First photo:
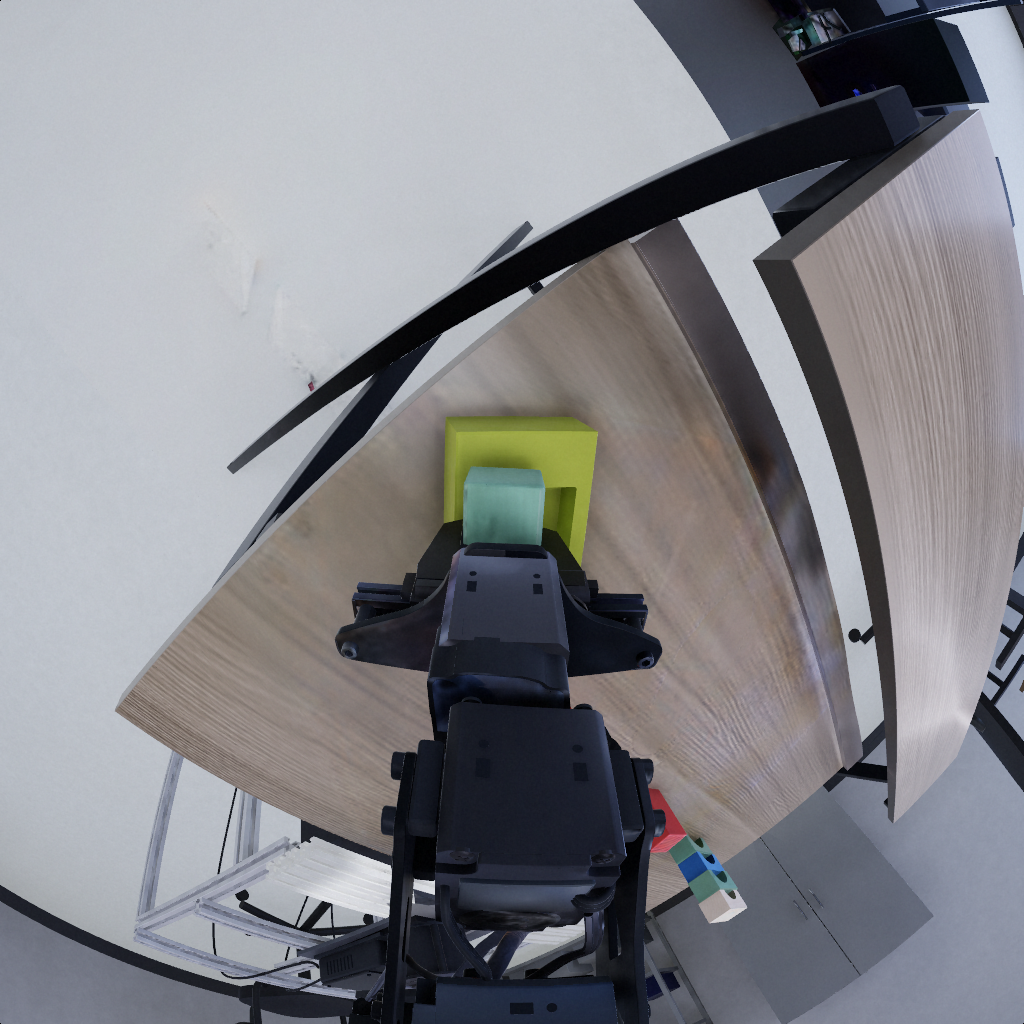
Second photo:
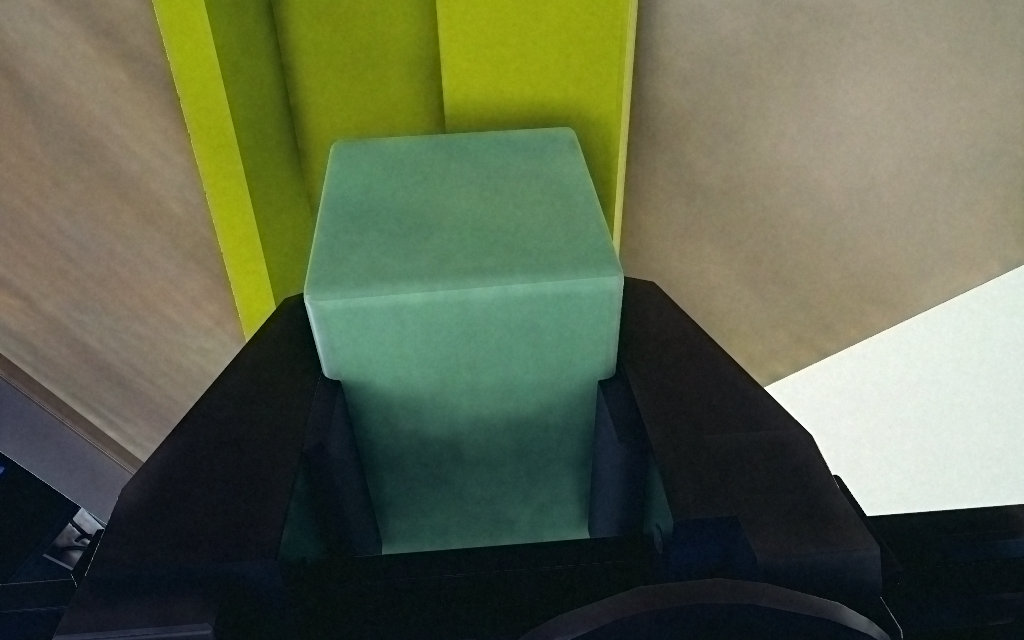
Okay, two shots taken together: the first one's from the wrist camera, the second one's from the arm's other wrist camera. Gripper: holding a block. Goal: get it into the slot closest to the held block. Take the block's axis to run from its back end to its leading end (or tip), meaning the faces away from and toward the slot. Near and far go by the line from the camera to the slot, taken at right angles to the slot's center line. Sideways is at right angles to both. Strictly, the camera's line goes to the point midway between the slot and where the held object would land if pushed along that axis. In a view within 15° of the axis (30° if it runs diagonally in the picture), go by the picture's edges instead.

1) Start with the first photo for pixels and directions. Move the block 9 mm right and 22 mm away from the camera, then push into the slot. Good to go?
Not yet. Tilt the block's back end 10 degrees right and 14 degrees away from the camera, pivoting on its leading end. Then make that move, and push it straight in.
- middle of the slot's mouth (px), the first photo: [537, 552]
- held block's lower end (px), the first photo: [502, 538]
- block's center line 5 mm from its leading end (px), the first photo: [502, 542]
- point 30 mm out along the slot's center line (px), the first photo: [559, 585]
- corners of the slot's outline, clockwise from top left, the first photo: [508, 489], [576, 486], [562, 606], [500, 613]
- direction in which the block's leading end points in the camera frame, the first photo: [-0.01, -0.29, 0.96]
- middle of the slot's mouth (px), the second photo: [349, 203]
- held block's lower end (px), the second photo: [469, 328]
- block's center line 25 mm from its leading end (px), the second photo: [477, 467]
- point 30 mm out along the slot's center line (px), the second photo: [253, 315]
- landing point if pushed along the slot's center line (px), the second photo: [484, 292]
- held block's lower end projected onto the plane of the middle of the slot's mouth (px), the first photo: [497, 528]
